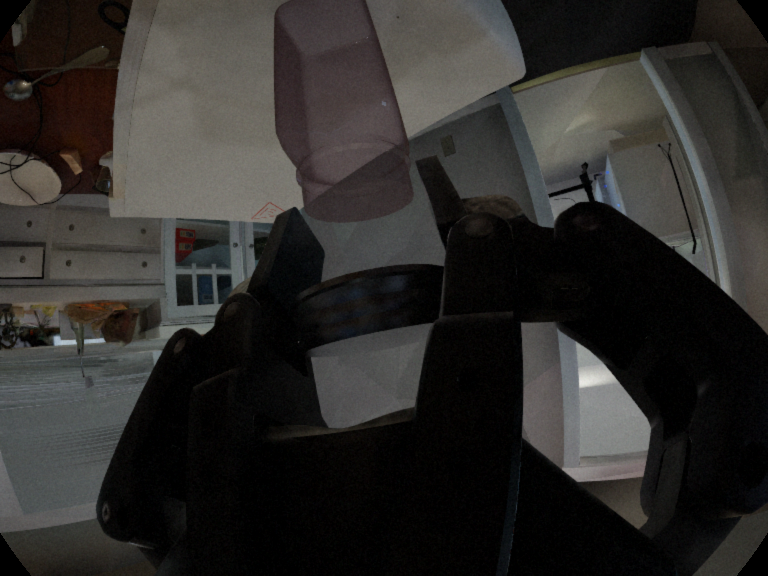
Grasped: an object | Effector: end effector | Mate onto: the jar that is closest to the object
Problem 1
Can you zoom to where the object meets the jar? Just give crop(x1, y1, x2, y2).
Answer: crop(160, 0, 570, 410)
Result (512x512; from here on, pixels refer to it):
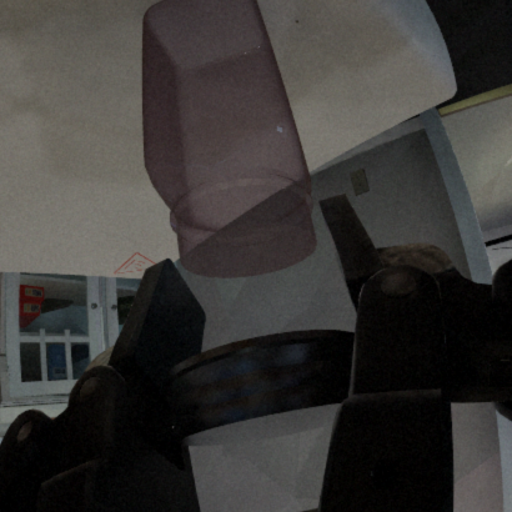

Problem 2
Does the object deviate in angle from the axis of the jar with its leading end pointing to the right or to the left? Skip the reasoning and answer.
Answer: Left

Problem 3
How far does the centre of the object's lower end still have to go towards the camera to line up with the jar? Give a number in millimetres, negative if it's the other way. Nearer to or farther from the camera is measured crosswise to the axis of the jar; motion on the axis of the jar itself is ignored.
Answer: -18.7

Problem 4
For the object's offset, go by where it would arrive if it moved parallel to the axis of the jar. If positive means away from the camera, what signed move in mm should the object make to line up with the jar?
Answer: +18.7 mm

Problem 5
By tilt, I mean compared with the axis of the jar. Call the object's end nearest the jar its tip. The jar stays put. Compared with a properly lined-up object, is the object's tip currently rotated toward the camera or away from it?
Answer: The tip is rotated 10° away from the camera.

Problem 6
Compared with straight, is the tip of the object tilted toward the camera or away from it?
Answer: The tip is tilted 10° away from the camera.
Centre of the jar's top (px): [249, 254]
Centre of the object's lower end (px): [267, 371]
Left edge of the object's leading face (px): [164, 390]
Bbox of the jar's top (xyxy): [179, 223, 317, 277]
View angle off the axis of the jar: 69°
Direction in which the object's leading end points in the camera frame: [-0.19, -0.94, 0.27]
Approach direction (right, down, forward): [-0.14, -0.99, 0.09]
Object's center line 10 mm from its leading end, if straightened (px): [274, 419]
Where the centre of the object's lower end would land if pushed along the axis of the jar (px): [247, 224]
